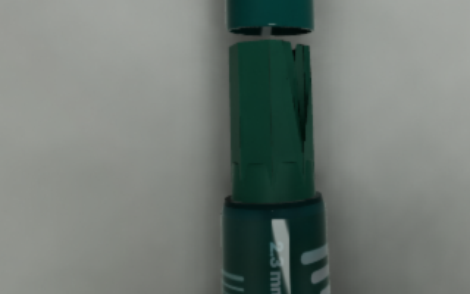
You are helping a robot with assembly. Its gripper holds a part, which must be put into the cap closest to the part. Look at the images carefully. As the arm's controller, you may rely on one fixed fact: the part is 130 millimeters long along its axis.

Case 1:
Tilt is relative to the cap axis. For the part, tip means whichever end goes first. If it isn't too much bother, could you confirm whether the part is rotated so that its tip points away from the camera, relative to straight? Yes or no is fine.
Yes
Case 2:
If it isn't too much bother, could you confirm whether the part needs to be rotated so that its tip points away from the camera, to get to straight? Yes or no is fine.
No
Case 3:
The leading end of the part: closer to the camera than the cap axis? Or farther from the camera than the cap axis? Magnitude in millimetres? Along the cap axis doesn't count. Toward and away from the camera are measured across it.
Unclear from this view: somewhere between 7.0 mm closer and 5.0 mm farther. A closer look or another angle would help.
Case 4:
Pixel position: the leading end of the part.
[269, 46]
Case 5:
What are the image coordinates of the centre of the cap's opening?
[270, 31]
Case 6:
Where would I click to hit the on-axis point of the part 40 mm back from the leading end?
[275, 257]
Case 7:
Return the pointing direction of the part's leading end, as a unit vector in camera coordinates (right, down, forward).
[-0.03, -1.00, 0.06]
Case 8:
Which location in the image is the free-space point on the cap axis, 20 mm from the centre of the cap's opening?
[272, 129]
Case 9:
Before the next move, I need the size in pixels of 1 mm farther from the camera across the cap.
0.5
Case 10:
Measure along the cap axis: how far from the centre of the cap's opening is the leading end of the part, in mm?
3.4 mm
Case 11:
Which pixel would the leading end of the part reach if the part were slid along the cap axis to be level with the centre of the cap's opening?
[269, 28]
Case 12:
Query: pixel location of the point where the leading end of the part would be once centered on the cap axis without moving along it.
[270, 48]
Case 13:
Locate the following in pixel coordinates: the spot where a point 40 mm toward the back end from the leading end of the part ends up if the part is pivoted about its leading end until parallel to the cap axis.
[273, 251]
